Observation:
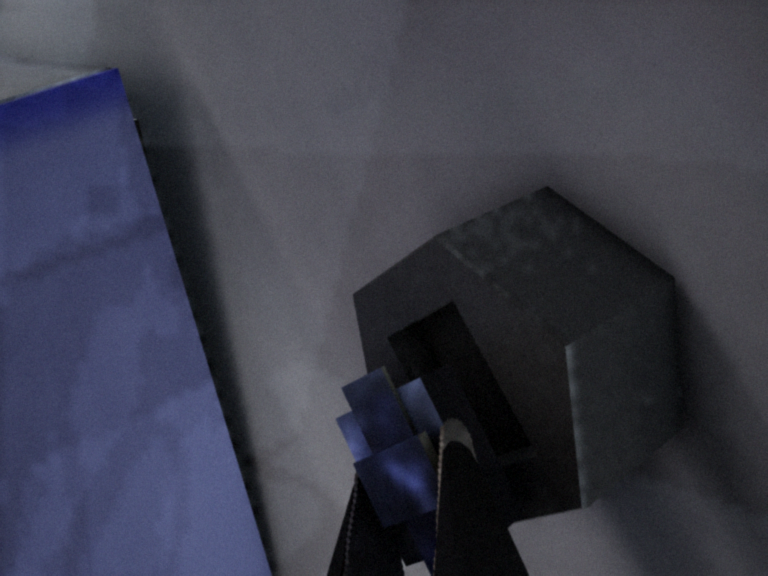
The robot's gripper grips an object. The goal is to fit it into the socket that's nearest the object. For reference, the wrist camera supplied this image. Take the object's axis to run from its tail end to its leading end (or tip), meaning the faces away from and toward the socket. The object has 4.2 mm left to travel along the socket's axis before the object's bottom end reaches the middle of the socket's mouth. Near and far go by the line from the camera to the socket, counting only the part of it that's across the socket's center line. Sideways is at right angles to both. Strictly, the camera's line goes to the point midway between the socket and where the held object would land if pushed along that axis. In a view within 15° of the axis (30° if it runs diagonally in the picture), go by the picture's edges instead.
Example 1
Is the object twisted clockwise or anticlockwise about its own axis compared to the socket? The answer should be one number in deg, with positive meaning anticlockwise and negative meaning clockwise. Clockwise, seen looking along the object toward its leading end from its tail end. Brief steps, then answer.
Across its leading end, its midline runs from x=406, y=383 to x=477, y=528
Matched to the socket, that would run from x=406, y=383 to x=478, y=528
So it's rolled about 0°
=> 0
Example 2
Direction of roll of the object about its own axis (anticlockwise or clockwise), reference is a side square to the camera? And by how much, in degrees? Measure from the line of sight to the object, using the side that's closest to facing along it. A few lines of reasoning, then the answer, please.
Across its leading end, its midline runs from x=406, y=383 to x=477, y=528
Square to the camera, that would run from x=398, y=388 to x=486, y=525
So it's rolled about 9° clockwise
=> 9 degrees clockwise
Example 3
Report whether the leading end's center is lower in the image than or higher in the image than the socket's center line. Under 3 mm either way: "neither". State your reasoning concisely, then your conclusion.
Leading end at x=441, y=455, socket at x=457, y=393
Gap along the axis ≈ 4.2 mm
Pushed straight in, it lands at x=459, y=444
Its miss has a component of 44.0 px toward the bottom of the picture
Scale that way ≈ 6.2 px/mm
Offset = 44.0 / 6.2 = 7.1 mm
=> lower
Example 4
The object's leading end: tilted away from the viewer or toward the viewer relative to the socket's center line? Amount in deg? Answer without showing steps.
18 degrees away
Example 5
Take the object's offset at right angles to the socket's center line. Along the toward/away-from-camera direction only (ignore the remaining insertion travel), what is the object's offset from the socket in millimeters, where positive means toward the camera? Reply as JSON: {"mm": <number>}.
{"mm": -7.1}
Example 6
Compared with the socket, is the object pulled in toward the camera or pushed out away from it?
Pushed out
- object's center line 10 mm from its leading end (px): x=408, y=477
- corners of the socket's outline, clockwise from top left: x=386, y=337, x=452, y=299, x=537, y=456, x=462, y=478
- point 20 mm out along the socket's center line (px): x=366, y=448
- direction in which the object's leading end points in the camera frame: [0.56, -0.18, 0.81]
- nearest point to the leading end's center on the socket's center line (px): x=439, y=403
